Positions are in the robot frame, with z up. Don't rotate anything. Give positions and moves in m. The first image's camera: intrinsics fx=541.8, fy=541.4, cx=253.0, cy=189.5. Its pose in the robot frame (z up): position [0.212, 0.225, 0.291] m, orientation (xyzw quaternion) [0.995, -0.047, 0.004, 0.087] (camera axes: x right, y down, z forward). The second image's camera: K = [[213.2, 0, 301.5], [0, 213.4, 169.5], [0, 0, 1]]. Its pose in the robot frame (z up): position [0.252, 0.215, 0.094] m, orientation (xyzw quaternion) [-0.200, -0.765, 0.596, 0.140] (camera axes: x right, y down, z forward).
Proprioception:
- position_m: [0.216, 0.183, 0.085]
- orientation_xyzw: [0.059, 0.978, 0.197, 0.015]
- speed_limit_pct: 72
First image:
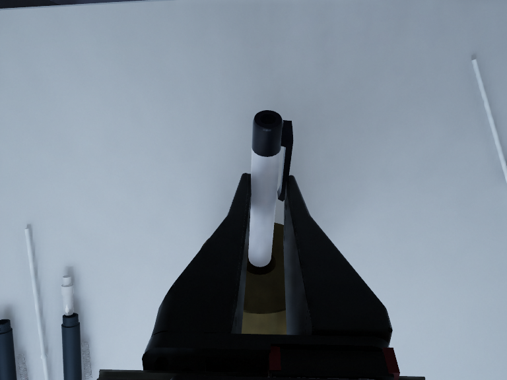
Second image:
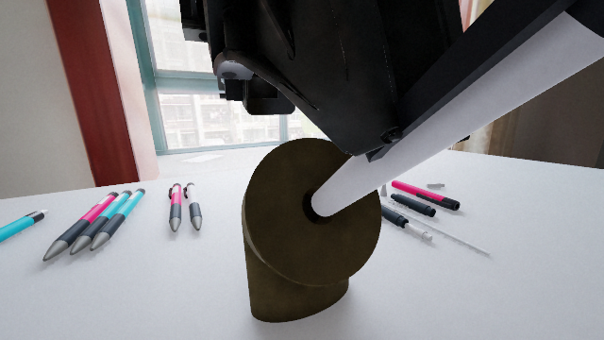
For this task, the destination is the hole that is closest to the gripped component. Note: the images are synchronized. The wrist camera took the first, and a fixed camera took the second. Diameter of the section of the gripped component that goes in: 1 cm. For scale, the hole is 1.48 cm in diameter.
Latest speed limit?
72%
